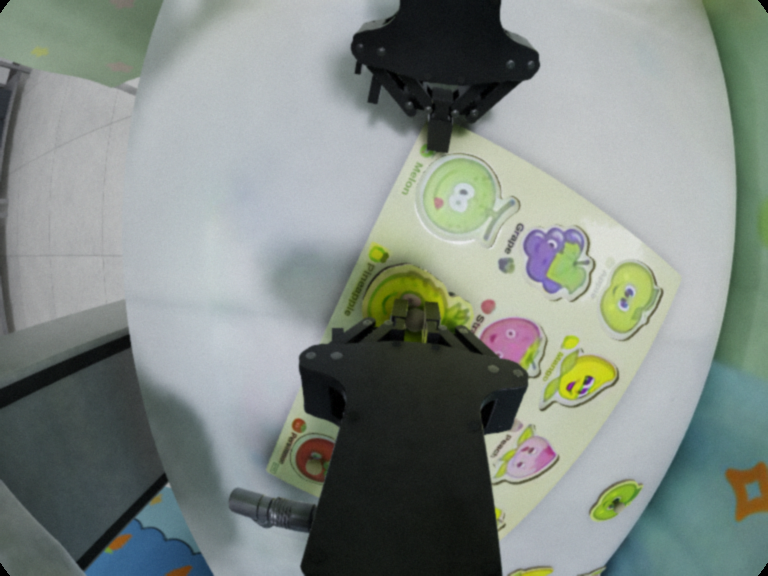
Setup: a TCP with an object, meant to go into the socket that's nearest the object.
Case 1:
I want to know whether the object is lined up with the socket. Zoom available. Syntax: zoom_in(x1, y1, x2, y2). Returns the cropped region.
zoom_in(350, 200, 570, 420)
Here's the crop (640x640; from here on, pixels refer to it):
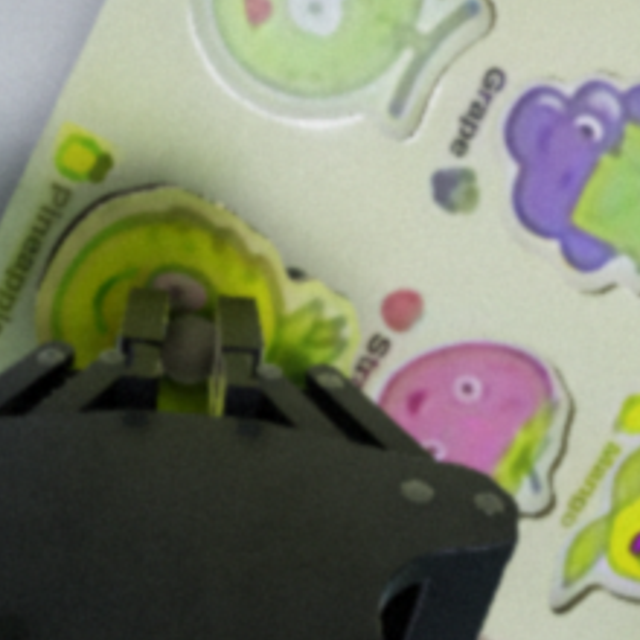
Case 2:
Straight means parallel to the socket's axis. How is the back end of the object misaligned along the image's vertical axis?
Tilted down
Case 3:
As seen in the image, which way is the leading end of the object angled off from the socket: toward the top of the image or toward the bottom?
top
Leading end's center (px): [197, 331]
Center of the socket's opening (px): [185, 322]
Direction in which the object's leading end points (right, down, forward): [0.09, -0.23, 0.97]
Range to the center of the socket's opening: 20.1 cm
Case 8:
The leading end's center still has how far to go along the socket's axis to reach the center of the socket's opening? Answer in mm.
Unclear when looking along the axis: probably 3 to 25 mm. A side view would help.
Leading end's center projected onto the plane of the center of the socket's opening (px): [196, 316]
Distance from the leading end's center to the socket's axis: 2.7 mm
